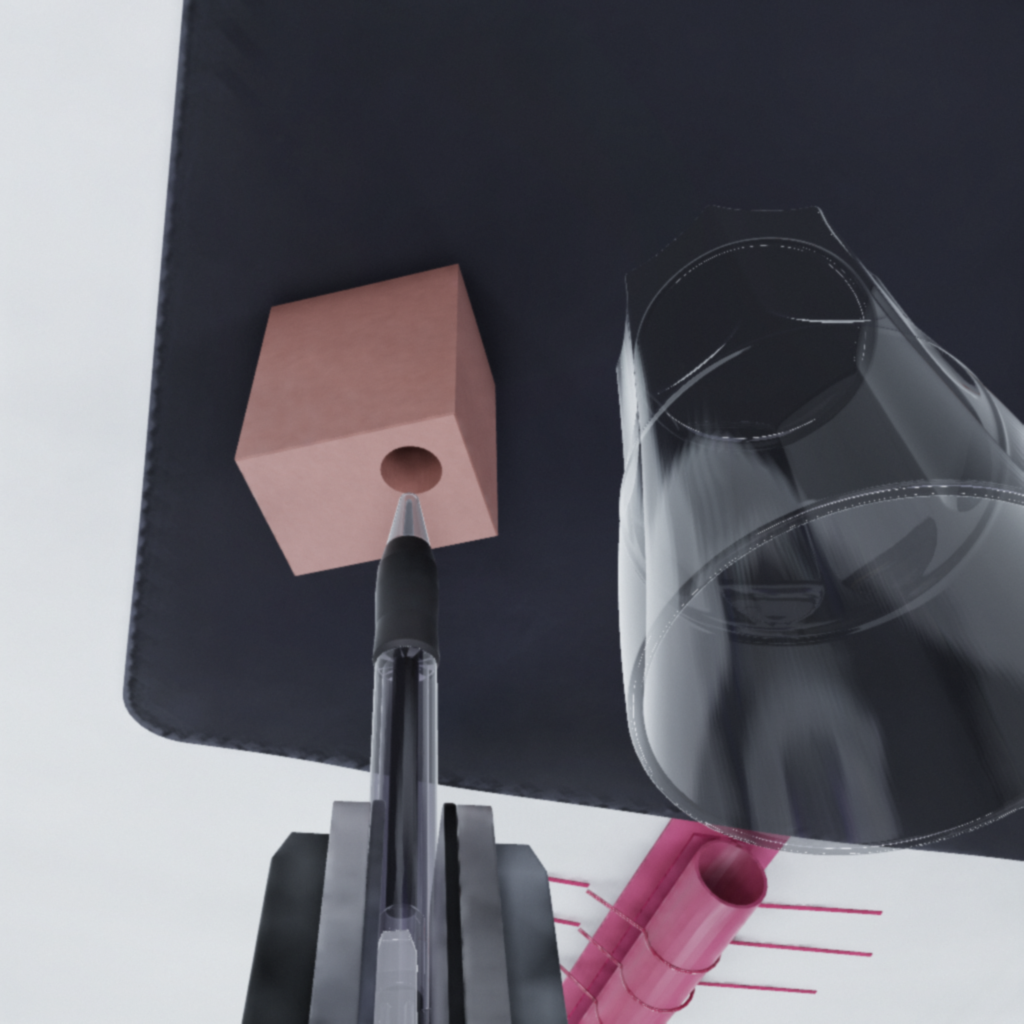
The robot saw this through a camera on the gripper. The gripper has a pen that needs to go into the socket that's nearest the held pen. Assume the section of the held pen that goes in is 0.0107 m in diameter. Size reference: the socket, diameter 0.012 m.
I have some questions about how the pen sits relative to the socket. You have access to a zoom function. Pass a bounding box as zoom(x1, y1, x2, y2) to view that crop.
zoom(260, 300, 580, 620)
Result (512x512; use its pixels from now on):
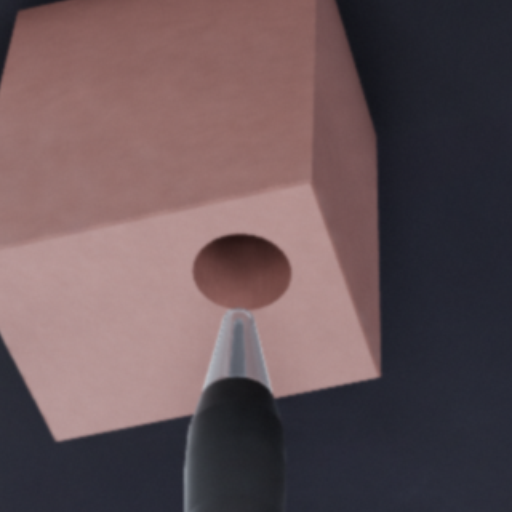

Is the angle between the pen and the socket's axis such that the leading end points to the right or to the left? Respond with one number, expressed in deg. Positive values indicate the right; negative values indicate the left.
-2

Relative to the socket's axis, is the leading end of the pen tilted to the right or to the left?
Left

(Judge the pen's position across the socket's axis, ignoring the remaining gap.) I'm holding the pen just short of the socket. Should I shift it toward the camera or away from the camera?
I should shift it away from the camera.

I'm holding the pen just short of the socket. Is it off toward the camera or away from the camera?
It's off toward the camera.

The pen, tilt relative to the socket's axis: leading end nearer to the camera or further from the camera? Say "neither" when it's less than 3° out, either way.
neither

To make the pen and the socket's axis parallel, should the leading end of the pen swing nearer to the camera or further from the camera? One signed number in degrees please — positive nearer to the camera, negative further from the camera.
-1
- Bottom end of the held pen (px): (238,317)
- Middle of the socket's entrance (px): (242,272)
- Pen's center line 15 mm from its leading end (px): (236,410)
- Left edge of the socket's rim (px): (192,269)
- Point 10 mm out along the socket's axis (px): (238,326)
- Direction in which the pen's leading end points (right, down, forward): [-0.05, -0.68, 0.73]
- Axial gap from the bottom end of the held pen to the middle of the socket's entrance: 14.6 mm
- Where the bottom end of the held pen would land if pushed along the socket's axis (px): (243,238)
